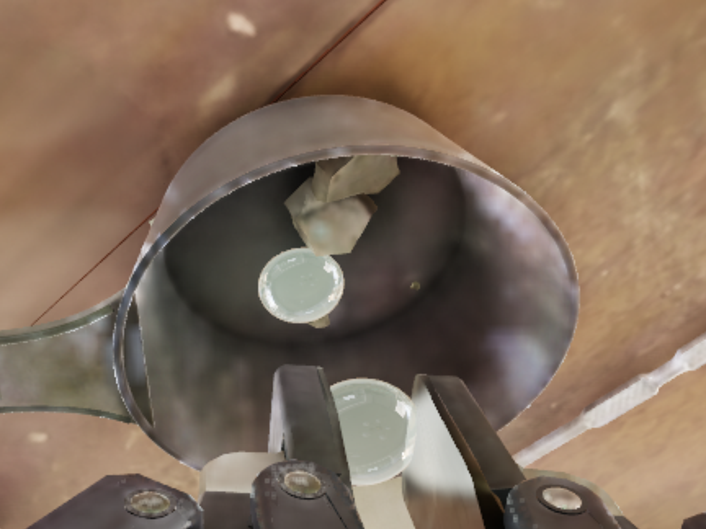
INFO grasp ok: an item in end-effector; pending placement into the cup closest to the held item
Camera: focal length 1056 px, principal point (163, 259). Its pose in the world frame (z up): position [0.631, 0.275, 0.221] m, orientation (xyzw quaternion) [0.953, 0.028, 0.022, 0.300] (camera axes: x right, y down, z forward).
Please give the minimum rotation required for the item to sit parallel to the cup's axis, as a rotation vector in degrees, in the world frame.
[8, 5, 0]
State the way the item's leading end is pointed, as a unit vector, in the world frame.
[0.08, -0.15, -0.99]
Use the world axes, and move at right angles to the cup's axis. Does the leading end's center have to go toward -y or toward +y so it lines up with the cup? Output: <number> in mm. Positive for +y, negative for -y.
-9.2
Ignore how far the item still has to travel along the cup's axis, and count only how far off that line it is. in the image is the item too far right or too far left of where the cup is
too far left
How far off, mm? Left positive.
1.3 mm
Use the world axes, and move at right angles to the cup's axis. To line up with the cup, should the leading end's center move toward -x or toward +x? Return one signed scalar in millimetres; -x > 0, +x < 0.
-4.8
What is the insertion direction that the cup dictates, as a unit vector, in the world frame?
[0.00, 0.00, -1.00]
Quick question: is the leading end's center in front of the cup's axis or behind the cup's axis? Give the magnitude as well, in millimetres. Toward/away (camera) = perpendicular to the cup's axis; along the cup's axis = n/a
in front, 10.3 mm
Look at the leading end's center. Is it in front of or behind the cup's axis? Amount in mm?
in front, 10.3 mm
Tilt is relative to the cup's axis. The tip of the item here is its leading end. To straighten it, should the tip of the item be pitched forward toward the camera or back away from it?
The tip should be pitched forward toward the camera.
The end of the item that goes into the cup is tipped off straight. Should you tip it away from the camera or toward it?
toward
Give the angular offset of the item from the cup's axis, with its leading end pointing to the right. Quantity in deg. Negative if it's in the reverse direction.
1
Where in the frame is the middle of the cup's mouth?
(346, 343)
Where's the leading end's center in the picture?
(358, 420)
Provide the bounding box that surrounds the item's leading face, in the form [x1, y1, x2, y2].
[302, 373, 414, 464]
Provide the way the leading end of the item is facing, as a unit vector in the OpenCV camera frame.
[0.04, -0.44, 0.90]
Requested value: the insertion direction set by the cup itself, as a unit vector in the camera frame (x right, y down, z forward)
[-0.03, -0.57, 0.82]
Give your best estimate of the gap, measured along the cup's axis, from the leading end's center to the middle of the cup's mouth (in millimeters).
30.8 mm
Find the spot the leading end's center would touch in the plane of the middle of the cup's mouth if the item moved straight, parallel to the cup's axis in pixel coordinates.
(329, 304)
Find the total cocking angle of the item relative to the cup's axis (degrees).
10°
